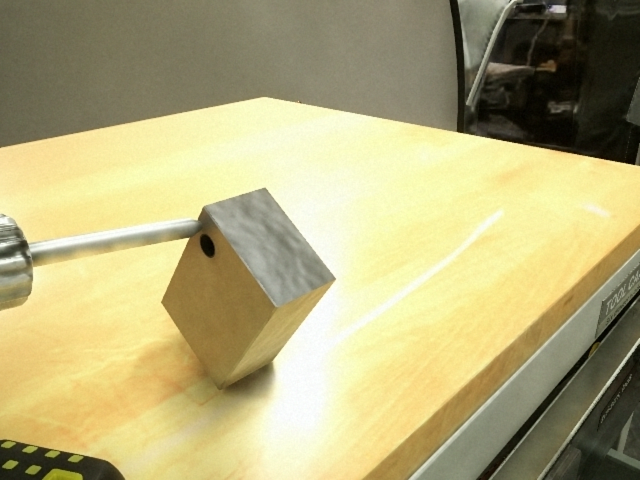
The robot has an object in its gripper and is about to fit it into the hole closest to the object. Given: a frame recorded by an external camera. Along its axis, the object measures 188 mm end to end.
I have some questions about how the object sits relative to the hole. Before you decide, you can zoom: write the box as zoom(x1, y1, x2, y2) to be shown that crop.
zoom(110, 140, 260, 290)
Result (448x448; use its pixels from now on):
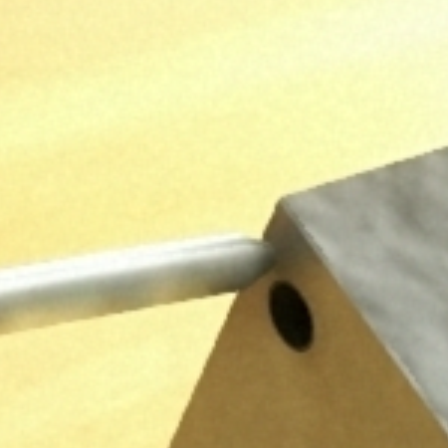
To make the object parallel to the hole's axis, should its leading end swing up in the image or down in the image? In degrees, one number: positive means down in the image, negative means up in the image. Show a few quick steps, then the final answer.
Leading end at (267, 256)
20 mm back along its center line: (102, 281)
If it were straight, that would be at (103, 310)
The difference has a component of 27.5 px up in the image
At about 10.06 px/mm, that's 27.5 / 10.06 = 2.7 mm
Its back end leans asin(2.7 / 20) = 8° that way, so its leading end points down in the image
Answer: -8
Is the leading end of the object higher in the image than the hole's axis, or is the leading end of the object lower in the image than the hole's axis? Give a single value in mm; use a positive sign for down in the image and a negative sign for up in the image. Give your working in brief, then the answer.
Leading end at (267, 256), hole at (290, 316)
Gap along the axis ≈ 0.4 mm
Pushed straight in, it lands at (270, 255)
Its miss has a component of 64.0 px up in the image
Scale that way ≈ 9.32 px/mm
Offset = 64.0 / 9.32 = 6.9 mm
Answer: -6.9
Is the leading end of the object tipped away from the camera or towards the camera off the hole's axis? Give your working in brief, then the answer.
If it were straight, the object would be seen about 59° from end-on
It's seen about 55° from end-on
Its back end leans 59 - 55 = 4° towards the camera, so its leading end points away from the camera
Answer: Away
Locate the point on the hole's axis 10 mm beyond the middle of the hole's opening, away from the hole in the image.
(212, 344)
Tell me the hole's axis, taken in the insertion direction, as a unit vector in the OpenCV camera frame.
[0.70, -0.29, 0.66]
